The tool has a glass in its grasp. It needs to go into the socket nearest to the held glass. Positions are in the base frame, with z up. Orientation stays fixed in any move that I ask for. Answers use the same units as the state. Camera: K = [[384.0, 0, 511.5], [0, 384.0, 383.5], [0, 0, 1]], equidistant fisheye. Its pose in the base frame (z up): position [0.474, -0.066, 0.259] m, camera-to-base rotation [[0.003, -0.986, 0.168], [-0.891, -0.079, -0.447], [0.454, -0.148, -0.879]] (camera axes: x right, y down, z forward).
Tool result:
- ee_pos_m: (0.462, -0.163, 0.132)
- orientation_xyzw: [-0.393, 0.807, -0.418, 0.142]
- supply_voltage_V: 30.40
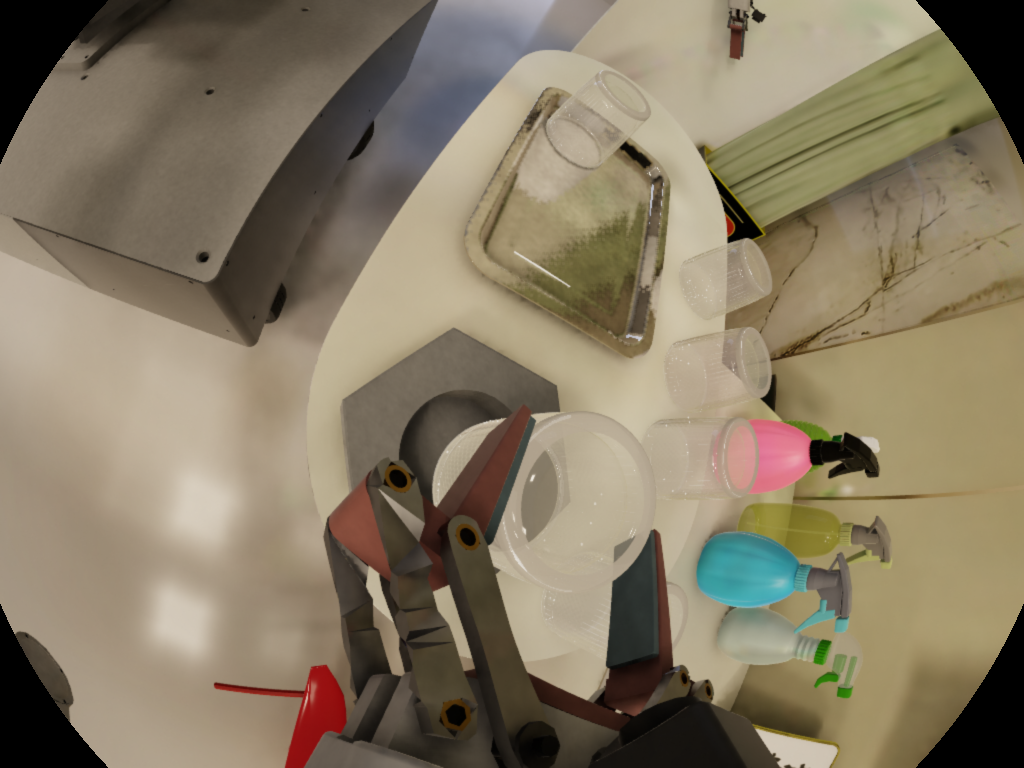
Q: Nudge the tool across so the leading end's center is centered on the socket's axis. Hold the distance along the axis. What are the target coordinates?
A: (0.480, -0.147, 0.132)

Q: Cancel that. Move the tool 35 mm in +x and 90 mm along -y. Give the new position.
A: (0.497, -0.253, 0.132)

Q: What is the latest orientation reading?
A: [-0.393, 0.807, -0.418, 0.142]
